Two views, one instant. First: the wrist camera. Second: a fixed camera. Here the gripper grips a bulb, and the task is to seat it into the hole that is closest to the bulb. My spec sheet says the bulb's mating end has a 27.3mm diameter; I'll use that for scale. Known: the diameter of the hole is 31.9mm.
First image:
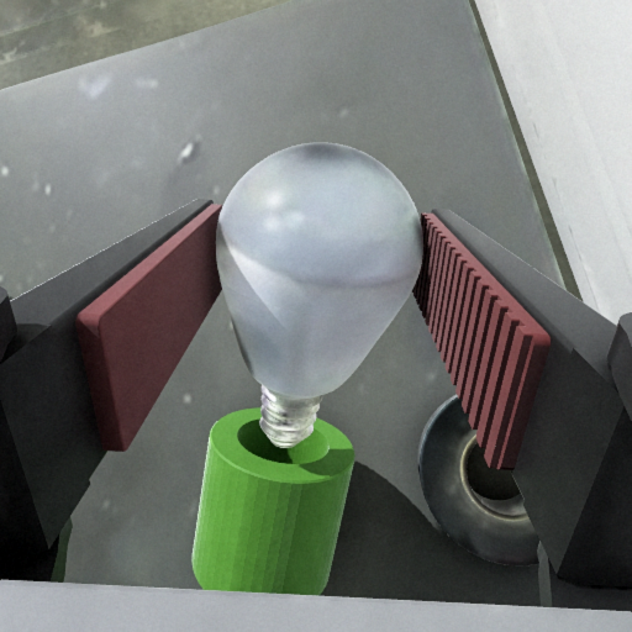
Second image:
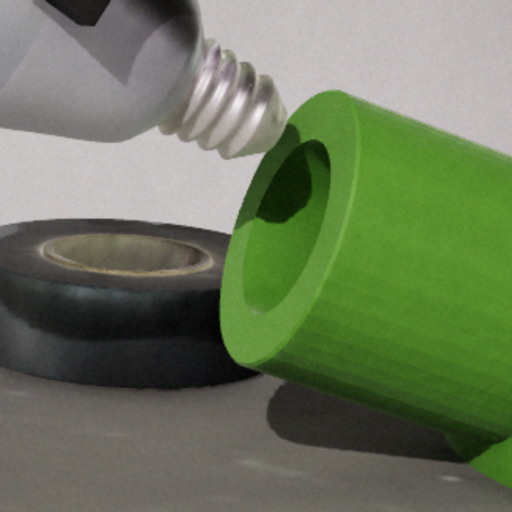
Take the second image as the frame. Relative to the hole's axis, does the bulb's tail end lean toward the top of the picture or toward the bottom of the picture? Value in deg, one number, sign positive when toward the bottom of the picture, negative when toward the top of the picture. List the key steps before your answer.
Leading end at (279, 134)
30 mm back along its center line: (130, 53)
If it were straight, that would be at (121, 75)
The difference has a component of 24.2 px toward the top of the picture
At about 6.02 px/mm, that's 24.2 / 6.02 = 4.0 mm
Its tail end leans asin(4.0 / 30) = 8° that way, so its leading end points toward the bottom of the picture
=> -8
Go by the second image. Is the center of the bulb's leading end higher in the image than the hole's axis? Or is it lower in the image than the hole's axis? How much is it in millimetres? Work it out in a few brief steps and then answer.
Leading end at (279, 134), hole at (285, 226)
Gap along the axis ≈ 6.1 mm
Pushed straight in, it lands at (311, 145)
Its miss has a component of 84.5 px toward the top of the picture
Scale that way ≈ 5.86 px/mm
Offset = 84.5 / 5.86 = 14.4 mm
=> higher, 14.4 mm
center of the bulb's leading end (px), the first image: (283, 443)
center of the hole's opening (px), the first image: (283, 438)
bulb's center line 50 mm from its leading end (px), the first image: (310, 289)
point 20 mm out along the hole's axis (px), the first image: (293, 384)
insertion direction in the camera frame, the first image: [-0.18, 0.96, 0.20]
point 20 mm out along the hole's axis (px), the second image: (181, 189)
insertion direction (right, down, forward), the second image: [0.88, 0.30, 0.37]
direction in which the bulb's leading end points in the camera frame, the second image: [0.83, 0.42, 0.36]
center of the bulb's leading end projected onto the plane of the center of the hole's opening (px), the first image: (280, 460)
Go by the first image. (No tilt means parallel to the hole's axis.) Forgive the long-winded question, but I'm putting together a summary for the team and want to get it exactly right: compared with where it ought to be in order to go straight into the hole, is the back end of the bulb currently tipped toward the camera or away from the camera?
Toward
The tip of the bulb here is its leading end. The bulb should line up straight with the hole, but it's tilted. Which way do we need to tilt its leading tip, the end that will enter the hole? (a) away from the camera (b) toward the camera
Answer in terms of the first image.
b
